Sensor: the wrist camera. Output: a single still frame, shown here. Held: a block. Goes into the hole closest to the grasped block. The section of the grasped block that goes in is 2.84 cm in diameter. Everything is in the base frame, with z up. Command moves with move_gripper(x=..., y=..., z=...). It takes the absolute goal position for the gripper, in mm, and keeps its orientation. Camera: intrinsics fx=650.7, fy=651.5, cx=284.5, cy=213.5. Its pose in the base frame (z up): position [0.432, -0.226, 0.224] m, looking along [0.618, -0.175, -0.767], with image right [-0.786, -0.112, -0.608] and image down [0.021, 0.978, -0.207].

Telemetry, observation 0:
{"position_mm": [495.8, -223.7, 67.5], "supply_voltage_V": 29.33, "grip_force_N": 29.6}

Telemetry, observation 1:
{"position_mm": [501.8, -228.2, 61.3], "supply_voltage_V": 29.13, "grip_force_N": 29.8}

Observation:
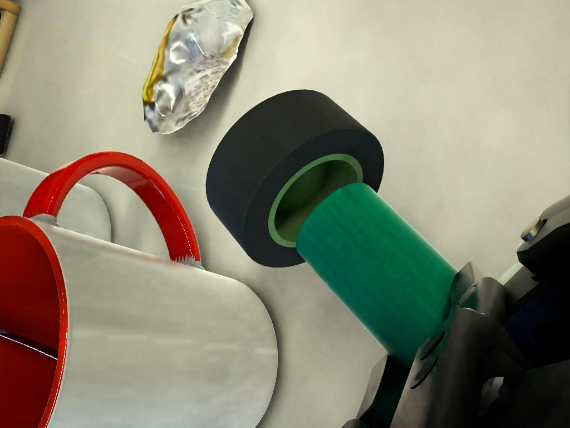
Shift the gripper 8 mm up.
move_gripper(x=501.8, y=-228.2, z=69.3)

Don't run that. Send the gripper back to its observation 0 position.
move_gripper(x=495.8, y=-223.7, z=67.5)

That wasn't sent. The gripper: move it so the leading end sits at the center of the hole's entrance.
move_gripper(x=503.9, y=-231.9, z=67.2)
